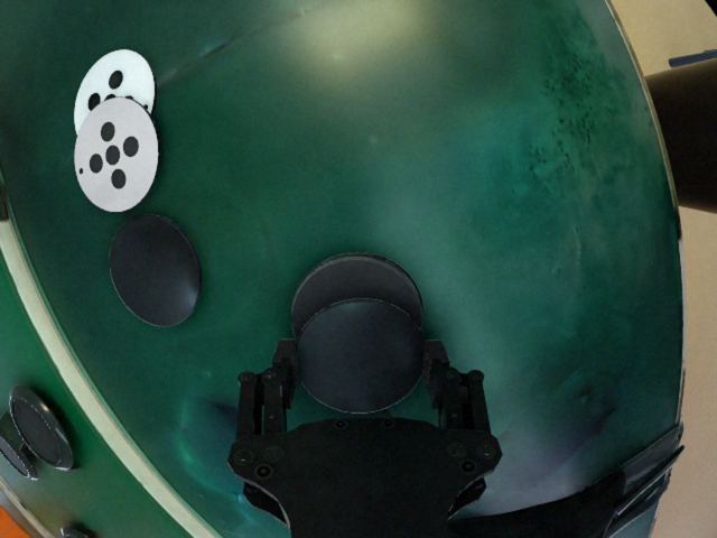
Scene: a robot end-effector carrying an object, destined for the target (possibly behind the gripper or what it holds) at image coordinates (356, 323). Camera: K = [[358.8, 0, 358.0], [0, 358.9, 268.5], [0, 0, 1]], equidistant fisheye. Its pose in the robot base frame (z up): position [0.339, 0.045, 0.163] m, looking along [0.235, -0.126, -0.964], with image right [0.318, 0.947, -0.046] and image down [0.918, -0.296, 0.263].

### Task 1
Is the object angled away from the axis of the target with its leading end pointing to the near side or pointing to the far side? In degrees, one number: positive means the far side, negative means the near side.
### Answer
-1

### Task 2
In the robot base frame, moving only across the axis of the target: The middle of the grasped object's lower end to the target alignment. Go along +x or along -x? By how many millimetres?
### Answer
16.7 mm -x

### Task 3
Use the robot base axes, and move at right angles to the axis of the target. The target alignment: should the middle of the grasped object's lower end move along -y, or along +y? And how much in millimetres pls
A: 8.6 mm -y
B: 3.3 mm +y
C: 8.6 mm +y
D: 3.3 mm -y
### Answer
B

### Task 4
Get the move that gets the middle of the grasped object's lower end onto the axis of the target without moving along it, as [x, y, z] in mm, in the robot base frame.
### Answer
[-16.7, 3.3, 0.0]

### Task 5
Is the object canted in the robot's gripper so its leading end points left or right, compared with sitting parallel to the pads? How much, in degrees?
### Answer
Hard to tell from this view: somewhere between 12° left and 27° right. I'd look again from closer, or from another side.

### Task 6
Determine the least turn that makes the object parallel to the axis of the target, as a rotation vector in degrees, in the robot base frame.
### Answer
[4, -3, 0]

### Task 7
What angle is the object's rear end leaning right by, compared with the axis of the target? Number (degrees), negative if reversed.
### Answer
+5

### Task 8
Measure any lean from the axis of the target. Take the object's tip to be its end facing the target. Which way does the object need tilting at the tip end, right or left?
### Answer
Right

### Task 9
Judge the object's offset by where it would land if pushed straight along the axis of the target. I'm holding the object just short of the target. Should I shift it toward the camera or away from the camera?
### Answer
I should shift it toward the camera.

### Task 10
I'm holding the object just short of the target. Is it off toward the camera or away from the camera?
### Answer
It's off away from the camera.
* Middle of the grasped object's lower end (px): [360, 359]
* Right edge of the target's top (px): [423, 329]
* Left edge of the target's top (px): [290, 315]
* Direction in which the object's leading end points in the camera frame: [-0.04, -0.29, 0.96]
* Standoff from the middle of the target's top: 4.5 mm
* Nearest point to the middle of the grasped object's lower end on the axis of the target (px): [356, 327]
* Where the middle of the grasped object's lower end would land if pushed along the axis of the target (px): [361, 354]
